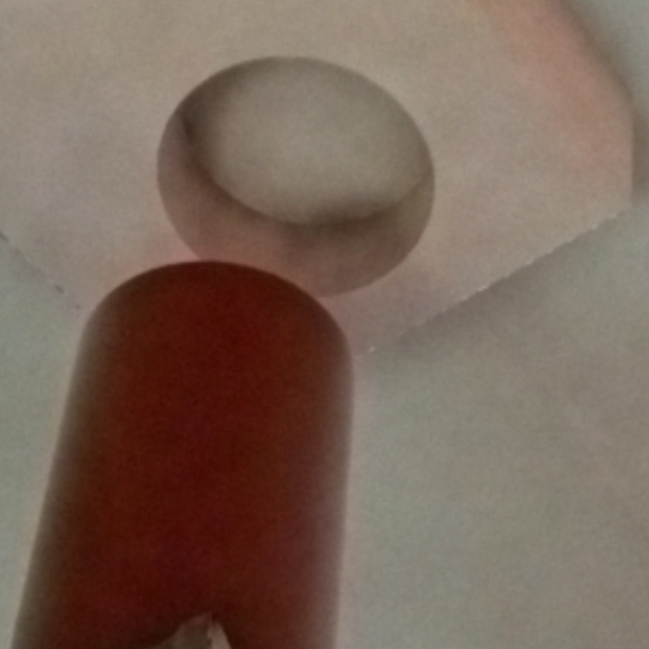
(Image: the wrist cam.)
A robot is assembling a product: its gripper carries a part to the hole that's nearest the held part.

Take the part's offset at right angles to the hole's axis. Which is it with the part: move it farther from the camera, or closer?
Move it closer to the camera, 6.7 mm.
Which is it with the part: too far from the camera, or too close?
Too far from the camera, 6.7 mm.
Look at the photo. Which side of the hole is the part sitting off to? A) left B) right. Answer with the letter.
A
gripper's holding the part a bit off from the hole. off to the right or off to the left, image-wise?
to the left
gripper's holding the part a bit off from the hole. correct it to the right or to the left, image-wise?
to the right
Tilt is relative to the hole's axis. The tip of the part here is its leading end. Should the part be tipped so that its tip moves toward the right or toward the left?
Its tip should move toward the right.
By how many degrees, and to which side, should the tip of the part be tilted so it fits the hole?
4° to the right
